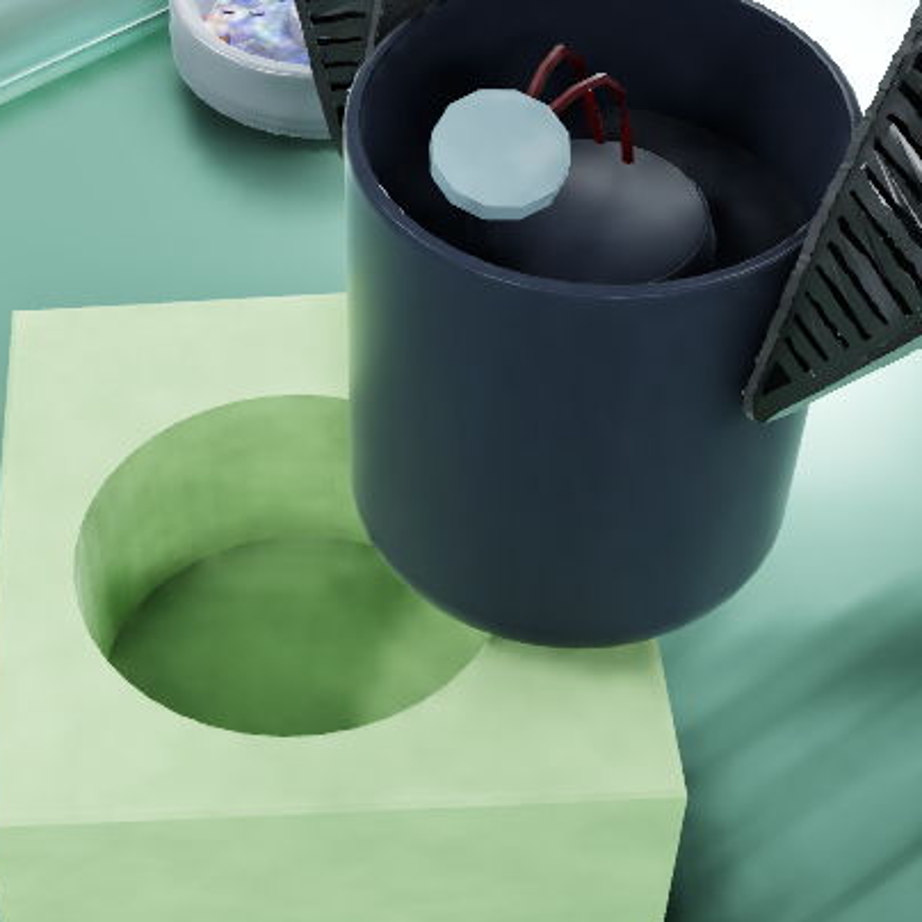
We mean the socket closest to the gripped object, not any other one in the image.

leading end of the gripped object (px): (564, 482)
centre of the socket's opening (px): (290, 553)
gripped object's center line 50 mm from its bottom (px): (589, 230)
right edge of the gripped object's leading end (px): (780, 487)
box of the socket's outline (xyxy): [73, 395, 511, 735]
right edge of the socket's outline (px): (512, 558)
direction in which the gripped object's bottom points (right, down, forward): [0.07, 0.66, 0.75]
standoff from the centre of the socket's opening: 2.8 mm
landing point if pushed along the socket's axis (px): (563, 494)
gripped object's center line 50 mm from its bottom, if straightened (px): (587, 228)
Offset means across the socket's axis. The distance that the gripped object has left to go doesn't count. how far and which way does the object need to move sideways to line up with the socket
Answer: 39.5 mm left
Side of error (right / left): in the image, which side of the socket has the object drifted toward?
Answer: Right
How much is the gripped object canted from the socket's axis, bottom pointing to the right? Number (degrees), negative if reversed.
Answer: 0
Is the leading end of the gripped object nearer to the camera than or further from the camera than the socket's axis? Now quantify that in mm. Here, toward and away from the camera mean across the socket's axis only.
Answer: further, 12.4 mm
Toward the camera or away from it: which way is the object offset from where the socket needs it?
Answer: Away
